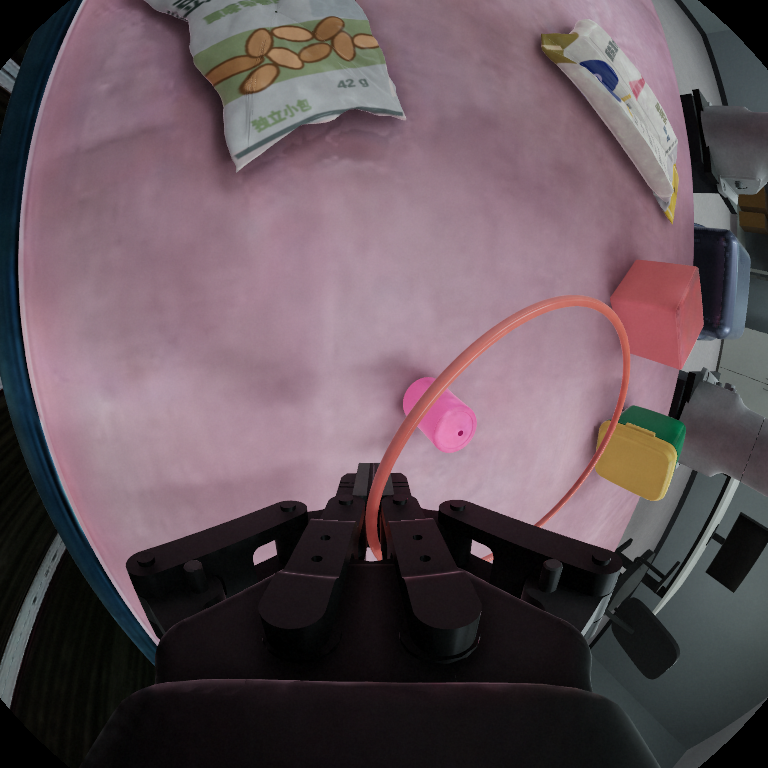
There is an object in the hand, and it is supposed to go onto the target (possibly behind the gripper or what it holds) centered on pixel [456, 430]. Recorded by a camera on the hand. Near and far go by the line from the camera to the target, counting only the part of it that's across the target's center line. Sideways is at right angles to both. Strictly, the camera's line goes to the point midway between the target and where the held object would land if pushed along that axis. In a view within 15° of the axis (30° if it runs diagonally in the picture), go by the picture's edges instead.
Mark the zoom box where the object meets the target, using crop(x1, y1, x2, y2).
crop(260, 210, 700, 650)
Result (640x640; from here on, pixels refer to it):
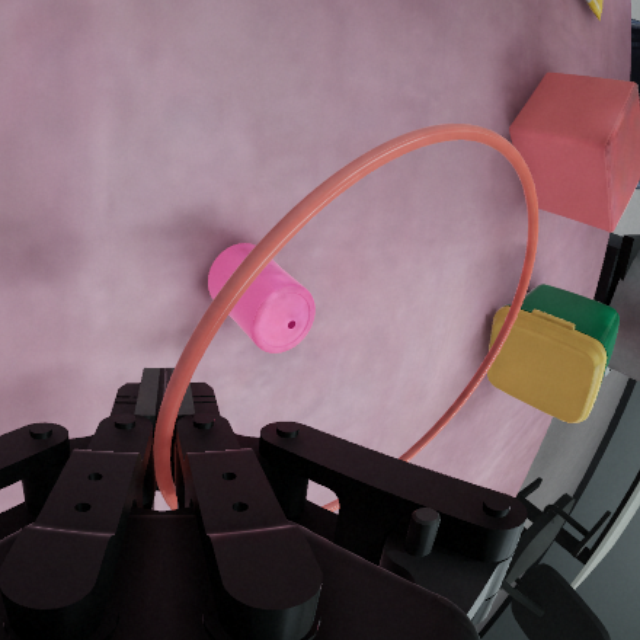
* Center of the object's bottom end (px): [385, 367]
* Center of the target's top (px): [285, 320]
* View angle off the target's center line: 42°
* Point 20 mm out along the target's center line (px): [316, 344]
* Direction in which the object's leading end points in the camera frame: [-0.39, -0.45, 0.80]
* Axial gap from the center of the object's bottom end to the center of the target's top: 49 mm
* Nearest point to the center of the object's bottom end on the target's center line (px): [370, 387]
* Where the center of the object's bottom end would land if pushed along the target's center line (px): [297, 304]

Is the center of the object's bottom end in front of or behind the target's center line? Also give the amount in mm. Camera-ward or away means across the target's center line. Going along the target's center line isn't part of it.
0 mm

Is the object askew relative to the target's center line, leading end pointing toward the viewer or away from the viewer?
Toward

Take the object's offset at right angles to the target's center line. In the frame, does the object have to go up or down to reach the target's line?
It has to go down in the frame.

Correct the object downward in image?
Yes

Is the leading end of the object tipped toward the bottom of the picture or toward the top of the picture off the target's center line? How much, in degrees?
6° up

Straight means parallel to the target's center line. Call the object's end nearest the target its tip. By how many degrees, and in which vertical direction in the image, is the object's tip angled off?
6° up
